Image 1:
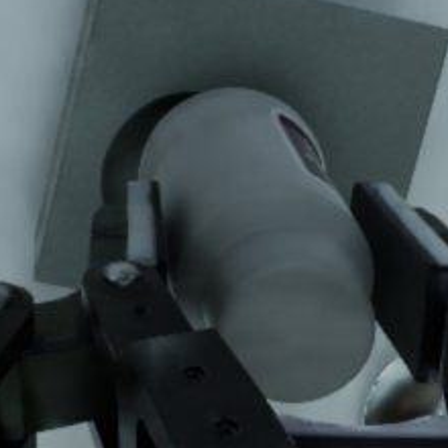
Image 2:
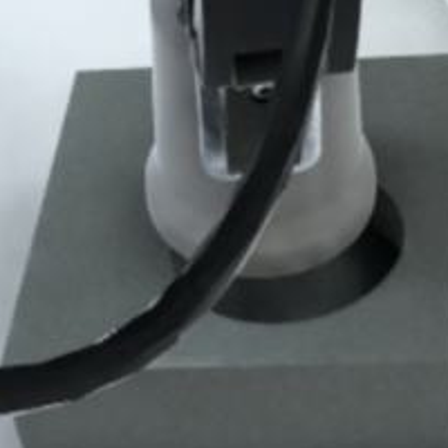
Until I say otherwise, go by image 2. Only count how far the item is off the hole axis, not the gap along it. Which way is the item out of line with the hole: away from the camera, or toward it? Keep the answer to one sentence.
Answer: It is out of line away from the camera.

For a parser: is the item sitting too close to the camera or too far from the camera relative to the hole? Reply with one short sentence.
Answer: It is too far from the camera.

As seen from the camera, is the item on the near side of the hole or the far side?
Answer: far

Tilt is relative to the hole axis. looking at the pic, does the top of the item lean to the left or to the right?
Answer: right

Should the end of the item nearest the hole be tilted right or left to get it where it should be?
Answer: right

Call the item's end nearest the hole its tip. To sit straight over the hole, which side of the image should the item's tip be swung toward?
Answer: Right

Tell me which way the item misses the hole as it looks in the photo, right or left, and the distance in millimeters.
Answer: Left, 3.4 millimeters

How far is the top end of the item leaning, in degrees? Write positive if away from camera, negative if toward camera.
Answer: -5.7°

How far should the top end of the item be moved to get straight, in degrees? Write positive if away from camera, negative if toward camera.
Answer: +5.7°

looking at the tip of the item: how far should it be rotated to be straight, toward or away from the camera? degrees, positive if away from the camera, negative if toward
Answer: -5.7°
